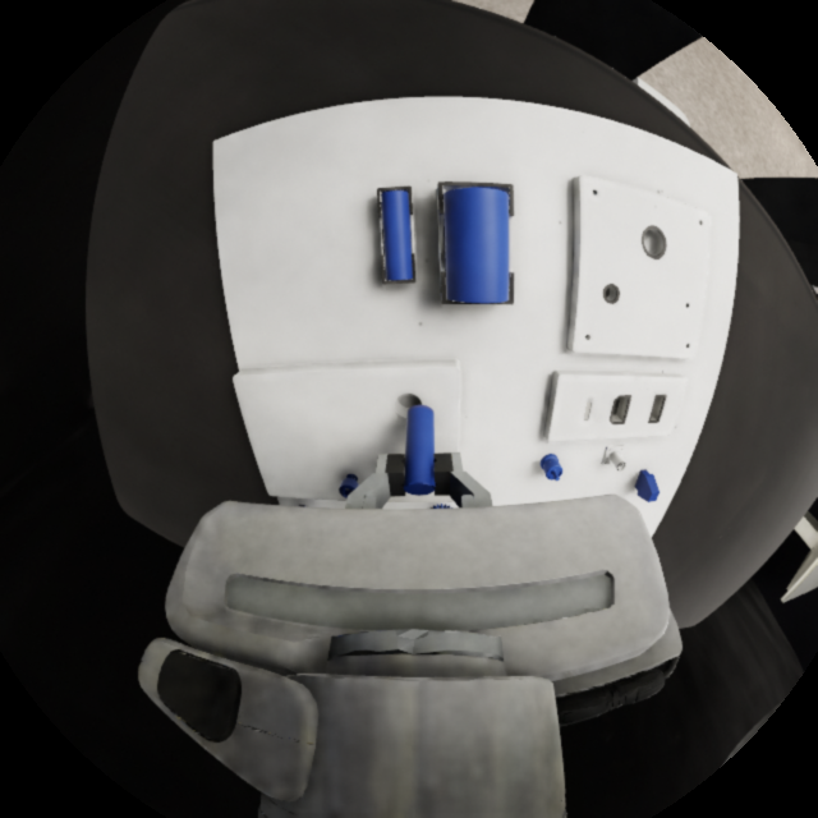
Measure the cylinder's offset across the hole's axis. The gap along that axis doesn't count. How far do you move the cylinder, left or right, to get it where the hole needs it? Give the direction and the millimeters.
7.7 mm left
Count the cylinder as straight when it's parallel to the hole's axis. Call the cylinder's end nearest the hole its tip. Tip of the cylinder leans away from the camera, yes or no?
No
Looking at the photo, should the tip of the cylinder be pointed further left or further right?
It should be pointed further right.
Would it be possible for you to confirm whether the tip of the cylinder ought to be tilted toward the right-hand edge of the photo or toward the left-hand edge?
It ought to be tilted toward the right-hand edge.
